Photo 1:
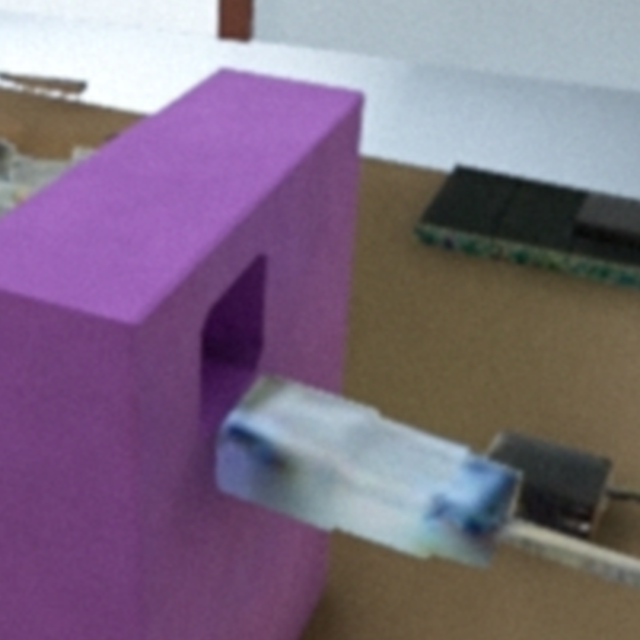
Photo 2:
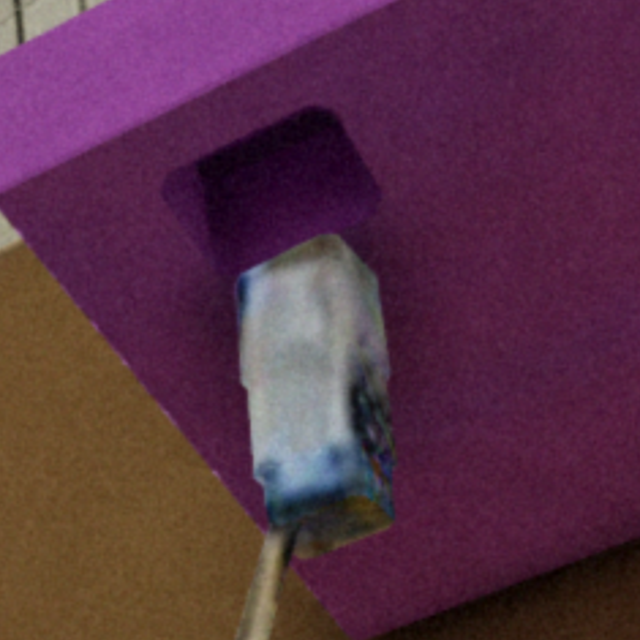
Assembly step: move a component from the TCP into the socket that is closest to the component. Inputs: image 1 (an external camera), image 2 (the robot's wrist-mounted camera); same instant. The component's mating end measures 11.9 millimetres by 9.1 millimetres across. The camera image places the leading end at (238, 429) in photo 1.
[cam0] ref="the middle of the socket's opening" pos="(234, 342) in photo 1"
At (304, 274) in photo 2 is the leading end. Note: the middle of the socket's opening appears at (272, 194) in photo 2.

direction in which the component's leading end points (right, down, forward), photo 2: [-0.04, -0.75, 0.66]
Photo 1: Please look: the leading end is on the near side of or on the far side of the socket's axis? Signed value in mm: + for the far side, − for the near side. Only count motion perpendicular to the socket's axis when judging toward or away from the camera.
4.3
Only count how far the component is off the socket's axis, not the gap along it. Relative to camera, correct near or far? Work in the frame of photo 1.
Near
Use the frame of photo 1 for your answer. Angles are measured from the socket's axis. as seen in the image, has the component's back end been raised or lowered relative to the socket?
it's been lowered.
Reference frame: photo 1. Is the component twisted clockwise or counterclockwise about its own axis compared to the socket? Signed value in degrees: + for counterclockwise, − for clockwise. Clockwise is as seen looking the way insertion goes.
8
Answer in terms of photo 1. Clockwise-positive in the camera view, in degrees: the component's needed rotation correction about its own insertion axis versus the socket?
8°
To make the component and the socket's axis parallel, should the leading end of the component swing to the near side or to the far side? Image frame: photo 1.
near side
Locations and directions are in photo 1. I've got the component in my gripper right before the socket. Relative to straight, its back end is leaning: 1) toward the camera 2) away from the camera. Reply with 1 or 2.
1
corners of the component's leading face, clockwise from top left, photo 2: (228, 275), (330, 221), (380, 274), (279, 325)
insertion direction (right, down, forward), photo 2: [-0.09, -0.70, 0.70]
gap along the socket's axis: 1.3 mm
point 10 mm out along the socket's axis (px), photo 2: (287, 266)
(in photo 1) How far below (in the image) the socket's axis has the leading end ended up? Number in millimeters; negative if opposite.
8.6
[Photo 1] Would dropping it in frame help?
No
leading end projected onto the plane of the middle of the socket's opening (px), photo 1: (227, 426)
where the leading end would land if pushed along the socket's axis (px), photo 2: (302, 265)
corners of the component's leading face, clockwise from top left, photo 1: (262, 365), (261, 427), (215, 493), (213, 431)
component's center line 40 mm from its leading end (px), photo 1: (612, 540)
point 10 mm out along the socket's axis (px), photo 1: (327, 364)
